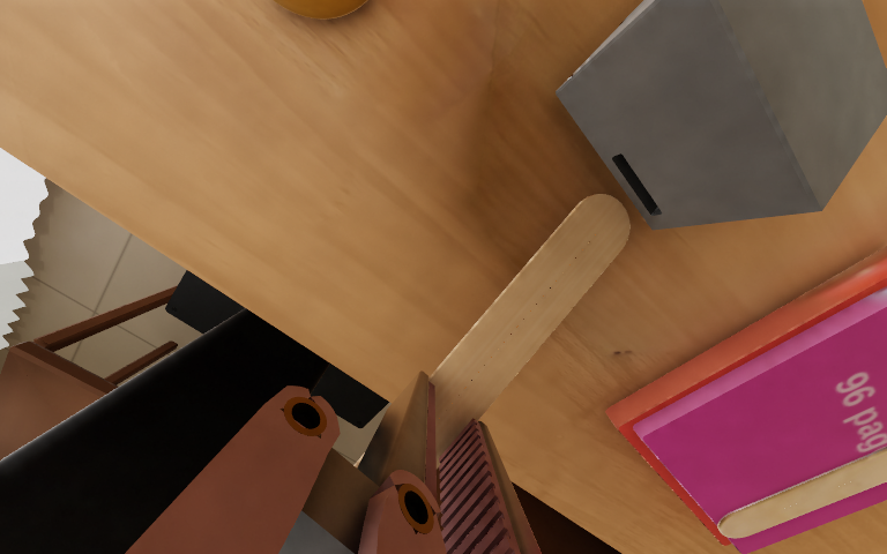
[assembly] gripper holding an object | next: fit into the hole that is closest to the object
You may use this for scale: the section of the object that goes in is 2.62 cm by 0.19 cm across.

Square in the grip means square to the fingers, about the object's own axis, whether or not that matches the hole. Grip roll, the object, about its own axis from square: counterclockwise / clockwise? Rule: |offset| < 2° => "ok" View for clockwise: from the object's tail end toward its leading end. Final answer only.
Clockwise
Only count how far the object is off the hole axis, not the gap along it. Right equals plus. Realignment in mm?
0.6 mm
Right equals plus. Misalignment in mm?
-0.6 mm
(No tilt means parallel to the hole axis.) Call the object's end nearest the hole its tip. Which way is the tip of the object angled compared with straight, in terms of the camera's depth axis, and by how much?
Toward the camera, 5.9°
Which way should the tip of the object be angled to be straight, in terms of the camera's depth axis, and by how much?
Away from the camera, 5.9°
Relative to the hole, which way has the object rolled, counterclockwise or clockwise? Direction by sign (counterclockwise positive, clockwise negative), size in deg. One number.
3.0
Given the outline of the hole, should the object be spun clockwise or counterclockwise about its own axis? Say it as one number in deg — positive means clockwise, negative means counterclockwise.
3.0
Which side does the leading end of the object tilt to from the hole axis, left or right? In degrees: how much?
0.8° right
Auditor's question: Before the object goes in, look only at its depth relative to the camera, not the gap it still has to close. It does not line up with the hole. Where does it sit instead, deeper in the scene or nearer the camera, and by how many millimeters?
Deeper in the scene, 7.6 mm
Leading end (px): [620, 203]
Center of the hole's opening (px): [637, 186]
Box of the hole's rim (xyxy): [610, 153, 663, 216]
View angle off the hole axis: 46.6°
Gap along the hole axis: 3.4 mm
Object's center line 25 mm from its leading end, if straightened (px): [582, 249]
